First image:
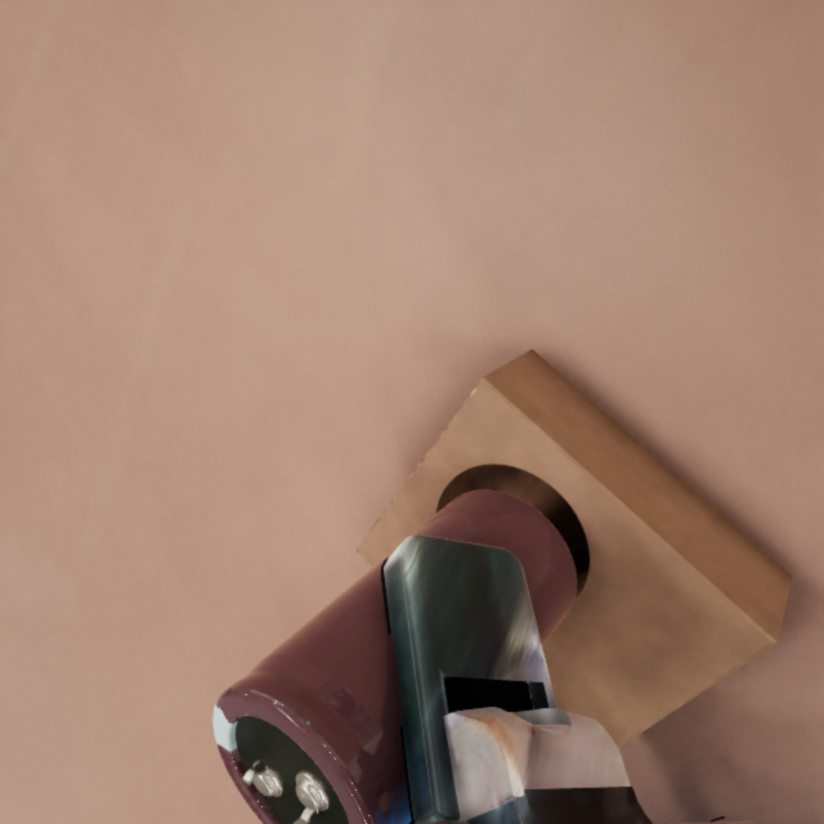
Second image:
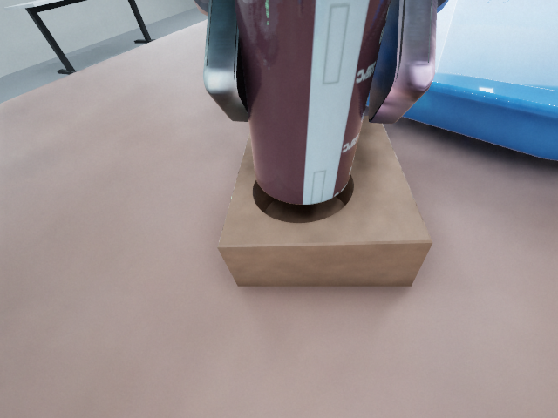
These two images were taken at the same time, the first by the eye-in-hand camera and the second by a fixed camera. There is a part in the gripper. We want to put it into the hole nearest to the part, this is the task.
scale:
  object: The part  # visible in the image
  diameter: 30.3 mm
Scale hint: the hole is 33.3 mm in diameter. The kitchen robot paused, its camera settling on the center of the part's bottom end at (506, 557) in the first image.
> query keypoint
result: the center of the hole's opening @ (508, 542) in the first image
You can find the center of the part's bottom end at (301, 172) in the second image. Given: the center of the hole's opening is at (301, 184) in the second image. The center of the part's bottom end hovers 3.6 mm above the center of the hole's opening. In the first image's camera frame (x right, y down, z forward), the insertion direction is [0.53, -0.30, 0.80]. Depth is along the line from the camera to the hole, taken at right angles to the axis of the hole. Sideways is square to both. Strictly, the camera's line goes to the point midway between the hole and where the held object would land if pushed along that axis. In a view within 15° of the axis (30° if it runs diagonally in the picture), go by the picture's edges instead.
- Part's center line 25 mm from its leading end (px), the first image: (434, 633)
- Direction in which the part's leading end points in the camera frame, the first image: [0.58, -0.37, 0.72]
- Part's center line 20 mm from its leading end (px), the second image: (304, 115)
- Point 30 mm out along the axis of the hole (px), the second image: (293, 93)
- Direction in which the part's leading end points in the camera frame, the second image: [0.02, 0.68, 0.74]
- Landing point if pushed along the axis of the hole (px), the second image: (302, 181)
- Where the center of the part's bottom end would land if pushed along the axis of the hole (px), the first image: (514, 549)

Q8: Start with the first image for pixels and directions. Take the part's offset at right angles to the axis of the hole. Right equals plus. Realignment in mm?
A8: -2 mm

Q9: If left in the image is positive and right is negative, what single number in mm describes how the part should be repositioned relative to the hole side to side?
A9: +2 mm

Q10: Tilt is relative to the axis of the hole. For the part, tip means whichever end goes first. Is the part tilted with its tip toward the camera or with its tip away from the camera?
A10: It's tilted 6° with its tip toward the camera.

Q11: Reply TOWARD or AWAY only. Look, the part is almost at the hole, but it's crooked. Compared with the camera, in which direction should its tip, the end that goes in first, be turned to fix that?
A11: AWAY

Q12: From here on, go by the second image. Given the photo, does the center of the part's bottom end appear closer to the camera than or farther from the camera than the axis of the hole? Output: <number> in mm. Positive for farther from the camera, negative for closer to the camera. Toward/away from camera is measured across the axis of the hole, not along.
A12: +2

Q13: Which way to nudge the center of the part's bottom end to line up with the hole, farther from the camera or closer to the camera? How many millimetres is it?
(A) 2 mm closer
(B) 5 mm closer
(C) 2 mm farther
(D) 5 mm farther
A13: A
